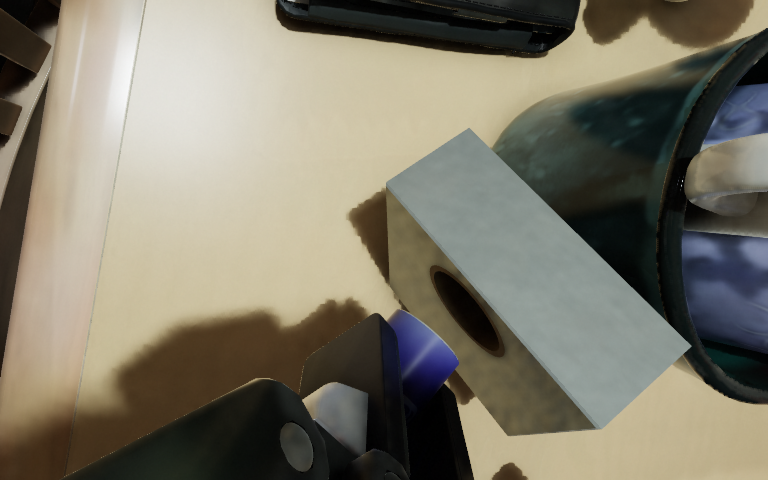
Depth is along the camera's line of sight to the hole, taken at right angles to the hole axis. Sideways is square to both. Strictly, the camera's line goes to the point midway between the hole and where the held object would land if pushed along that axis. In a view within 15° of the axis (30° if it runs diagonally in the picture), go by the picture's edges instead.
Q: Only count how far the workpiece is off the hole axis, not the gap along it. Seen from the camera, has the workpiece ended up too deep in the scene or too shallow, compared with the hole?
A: Too shallow

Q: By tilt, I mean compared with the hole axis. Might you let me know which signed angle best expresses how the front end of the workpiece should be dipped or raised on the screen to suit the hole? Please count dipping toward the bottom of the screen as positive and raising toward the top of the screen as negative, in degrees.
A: +12°

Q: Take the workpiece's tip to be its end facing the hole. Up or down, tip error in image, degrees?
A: Up 12°

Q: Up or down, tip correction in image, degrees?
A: Down 12°

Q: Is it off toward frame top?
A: Yes
